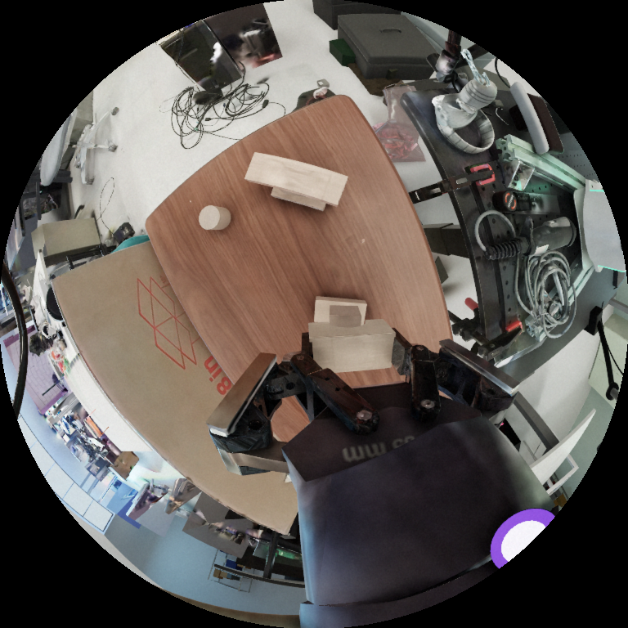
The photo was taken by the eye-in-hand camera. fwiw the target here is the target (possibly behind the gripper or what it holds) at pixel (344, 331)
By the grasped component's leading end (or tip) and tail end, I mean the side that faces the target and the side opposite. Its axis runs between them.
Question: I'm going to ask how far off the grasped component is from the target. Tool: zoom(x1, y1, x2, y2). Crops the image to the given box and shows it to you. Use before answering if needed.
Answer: zoom(280, 250, 400, 370)
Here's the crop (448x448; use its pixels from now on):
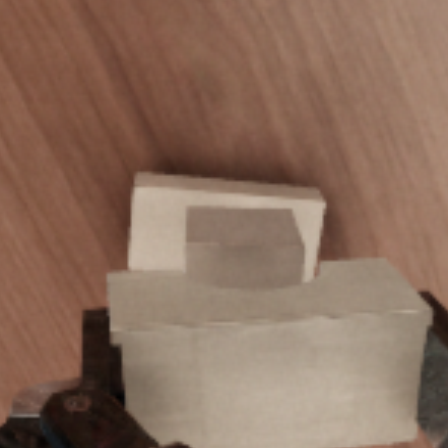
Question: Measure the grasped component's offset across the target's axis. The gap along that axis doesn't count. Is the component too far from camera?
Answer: No
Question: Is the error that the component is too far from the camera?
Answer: No
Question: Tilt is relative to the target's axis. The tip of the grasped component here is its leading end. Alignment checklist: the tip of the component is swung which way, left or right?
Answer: left
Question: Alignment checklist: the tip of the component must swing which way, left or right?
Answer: right
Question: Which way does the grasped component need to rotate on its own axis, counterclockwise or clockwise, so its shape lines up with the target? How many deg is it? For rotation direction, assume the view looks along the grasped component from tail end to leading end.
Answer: 2° clockwise
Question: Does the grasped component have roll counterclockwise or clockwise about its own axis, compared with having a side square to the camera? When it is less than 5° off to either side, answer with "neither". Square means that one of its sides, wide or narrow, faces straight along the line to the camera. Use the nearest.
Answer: Clockwise
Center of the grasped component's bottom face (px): (249, 326)
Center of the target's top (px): (242, 303)
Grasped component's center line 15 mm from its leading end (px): (262, 357)
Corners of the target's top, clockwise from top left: (183, 243), (307, 246), (297, 359), (180, 356)
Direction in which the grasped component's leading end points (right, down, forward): [-0.04, -0.31, 0.95]
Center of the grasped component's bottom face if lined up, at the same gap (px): (247, 341)
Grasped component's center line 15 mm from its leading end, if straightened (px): (253, 360)
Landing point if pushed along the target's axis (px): (244, 289)
